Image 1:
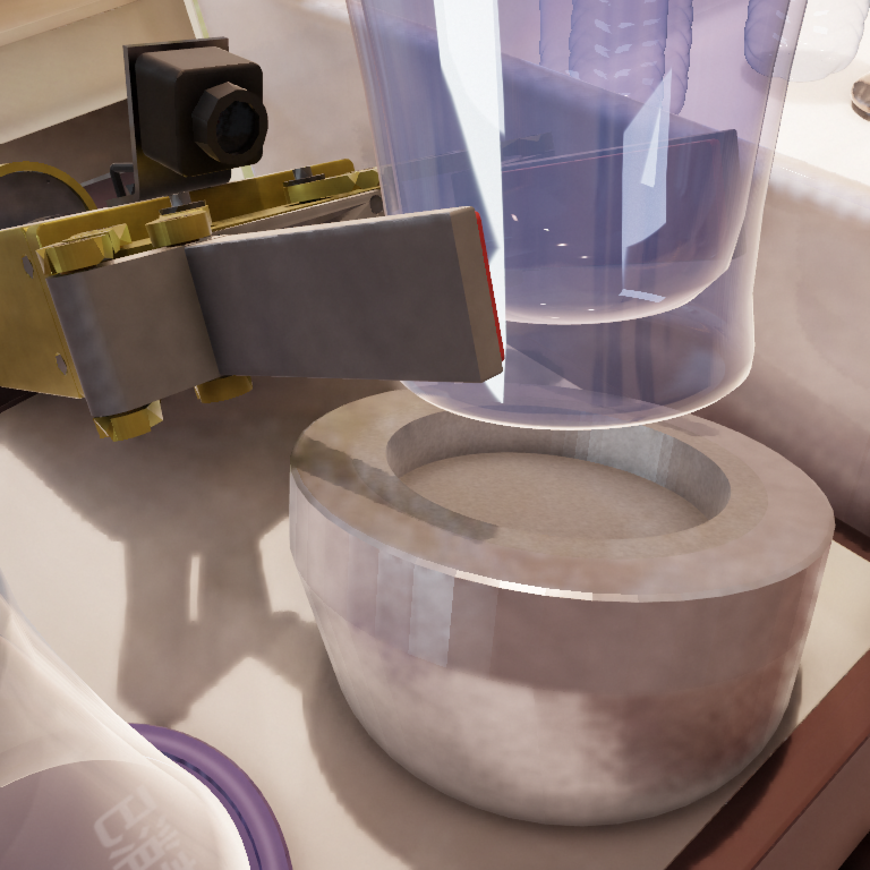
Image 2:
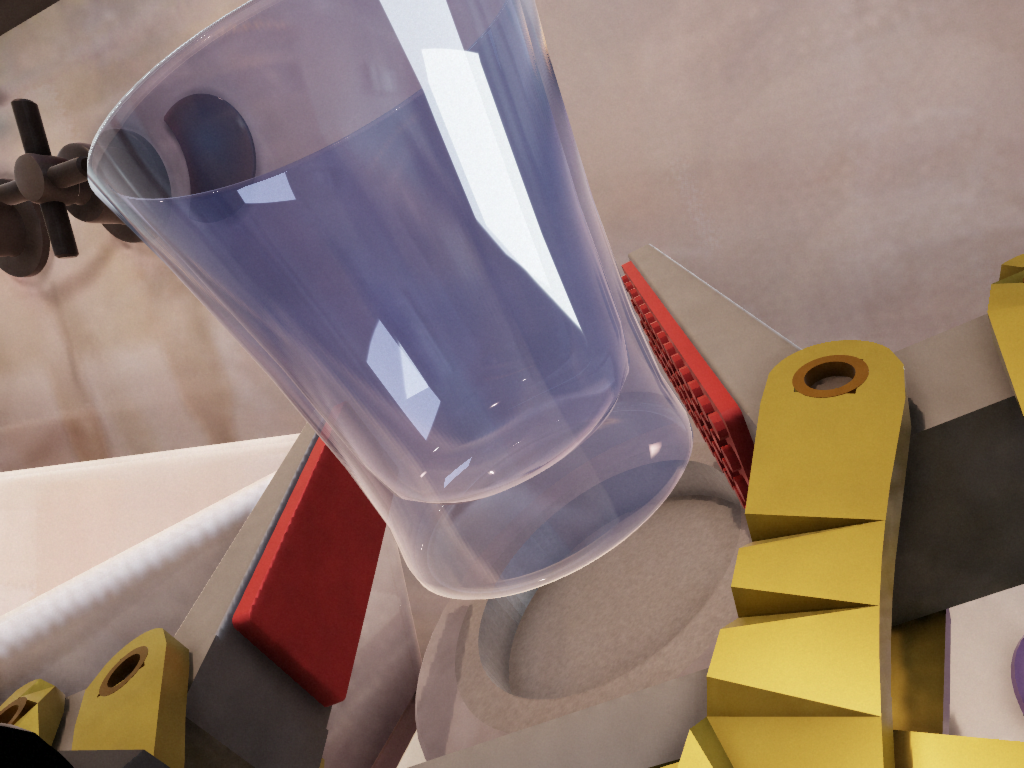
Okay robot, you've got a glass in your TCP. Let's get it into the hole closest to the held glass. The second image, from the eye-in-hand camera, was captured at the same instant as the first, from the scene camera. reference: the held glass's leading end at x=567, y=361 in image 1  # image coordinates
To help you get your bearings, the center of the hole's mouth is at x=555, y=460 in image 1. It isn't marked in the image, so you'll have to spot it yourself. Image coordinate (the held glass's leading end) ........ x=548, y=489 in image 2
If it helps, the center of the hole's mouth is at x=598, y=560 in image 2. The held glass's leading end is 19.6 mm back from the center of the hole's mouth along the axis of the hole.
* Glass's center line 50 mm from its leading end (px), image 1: x=569, y=59
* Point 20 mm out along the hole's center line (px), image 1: x=568, y=357
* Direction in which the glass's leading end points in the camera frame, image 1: [0.06, 0.90, 0.43]
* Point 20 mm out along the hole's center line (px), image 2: x=544, y=490
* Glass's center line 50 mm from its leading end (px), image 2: x=425, y=272
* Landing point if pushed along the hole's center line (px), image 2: x=601, y=557
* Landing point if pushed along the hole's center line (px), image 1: x=555, y=462
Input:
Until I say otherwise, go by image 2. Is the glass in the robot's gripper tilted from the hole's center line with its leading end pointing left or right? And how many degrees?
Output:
Left, 7°
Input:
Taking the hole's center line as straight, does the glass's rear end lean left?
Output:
No
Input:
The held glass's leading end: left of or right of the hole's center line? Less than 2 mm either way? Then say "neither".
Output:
neither
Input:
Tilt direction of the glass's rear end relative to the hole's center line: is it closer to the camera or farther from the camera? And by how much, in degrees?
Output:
Closer, 5°
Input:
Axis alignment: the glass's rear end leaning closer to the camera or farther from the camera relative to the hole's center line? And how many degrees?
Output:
Closer, 5°
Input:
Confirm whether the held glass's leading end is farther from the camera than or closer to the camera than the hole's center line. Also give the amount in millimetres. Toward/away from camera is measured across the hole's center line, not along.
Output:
Farther, 0.3 mm
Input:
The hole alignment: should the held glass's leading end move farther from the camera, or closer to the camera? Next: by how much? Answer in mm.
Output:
Closer, 0.3 mm
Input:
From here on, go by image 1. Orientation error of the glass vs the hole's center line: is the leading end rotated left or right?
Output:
Right
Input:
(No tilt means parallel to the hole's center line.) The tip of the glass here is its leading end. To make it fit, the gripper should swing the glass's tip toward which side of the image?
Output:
Left
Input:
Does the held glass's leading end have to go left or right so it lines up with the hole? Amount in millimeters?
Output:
0.0 mm
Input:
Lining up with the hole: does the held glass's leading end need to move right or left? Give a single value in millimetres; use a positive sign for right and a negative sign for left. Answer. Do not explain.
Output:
0.0
